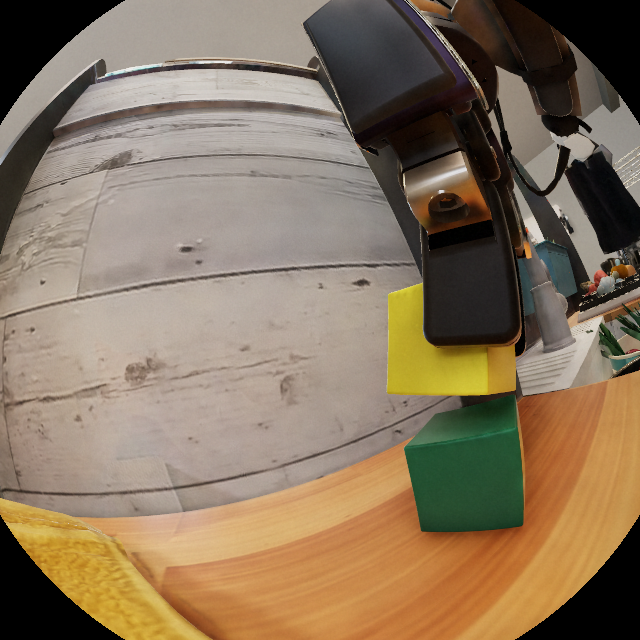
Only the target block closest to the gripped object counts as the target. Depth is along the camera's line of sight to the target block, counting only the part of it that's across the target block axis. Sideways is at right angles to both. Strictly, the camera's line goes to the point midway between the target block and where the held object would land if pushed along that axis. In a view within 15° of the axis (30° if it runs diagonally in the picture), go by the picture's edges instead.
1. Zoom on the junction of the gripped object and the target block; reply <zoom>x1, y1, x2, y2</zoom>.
<zoom>310, 300, 570, 560</zoom>
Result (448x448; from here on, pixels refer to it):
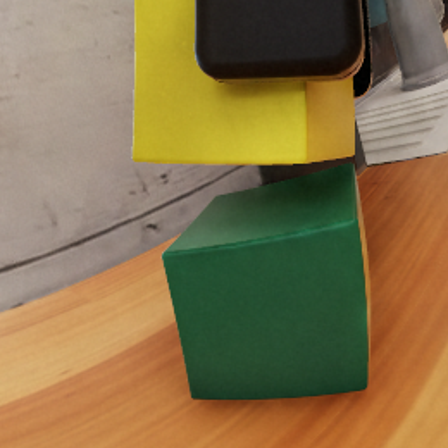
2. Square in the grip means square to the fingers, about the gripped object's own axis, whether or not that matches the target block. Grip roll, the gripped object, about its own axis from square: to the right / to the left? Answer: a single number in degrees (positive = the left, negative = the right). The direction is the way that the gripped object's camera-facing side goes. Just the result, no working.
+9
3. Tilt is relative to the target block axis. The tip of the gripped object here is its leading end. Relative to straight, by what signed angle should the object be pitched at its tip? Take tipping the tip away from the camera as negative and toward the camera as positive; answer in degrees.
-10°
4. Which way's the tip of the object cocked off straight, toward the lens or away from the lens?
Toward
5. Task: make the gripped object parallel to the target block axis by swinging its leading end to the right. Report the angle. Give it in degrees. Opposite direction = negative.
+15
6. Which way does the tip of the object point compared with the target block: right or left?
Left
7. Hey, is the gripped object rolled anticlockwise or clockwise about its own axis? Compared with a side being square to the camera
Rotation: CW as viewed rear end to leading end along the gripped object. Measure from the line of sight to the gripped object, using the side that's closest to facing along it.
clockwise
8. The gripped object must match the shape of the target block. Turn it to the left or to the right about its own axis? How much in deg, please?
right, 13°
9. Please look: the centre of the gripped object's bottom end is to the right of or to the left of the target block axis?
left
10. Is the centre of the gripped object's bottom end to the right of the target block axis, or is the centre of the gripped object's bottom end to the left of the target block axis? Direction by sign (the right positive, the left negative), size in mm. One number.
-1
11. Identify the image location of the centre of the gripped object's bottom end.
(252, 161)
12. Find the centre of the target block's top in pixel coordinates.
(270, 205)
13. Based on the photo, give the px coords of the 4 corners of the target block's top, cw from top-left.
(213, 195), (353, 159), (358, 218), (157, 254)
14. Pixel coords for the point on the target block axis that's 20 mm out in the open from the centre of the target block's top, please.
(241, 89)
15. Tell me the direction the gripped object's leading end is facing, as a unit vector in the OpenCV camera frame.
[-0.06, 0.97, -0.25]
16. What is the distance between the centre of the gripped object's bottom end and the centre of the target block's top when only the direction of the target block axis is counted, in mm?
8 mm
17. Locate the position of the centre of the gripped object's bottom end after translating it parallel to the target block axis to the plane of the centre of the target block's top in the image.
(262, 206)
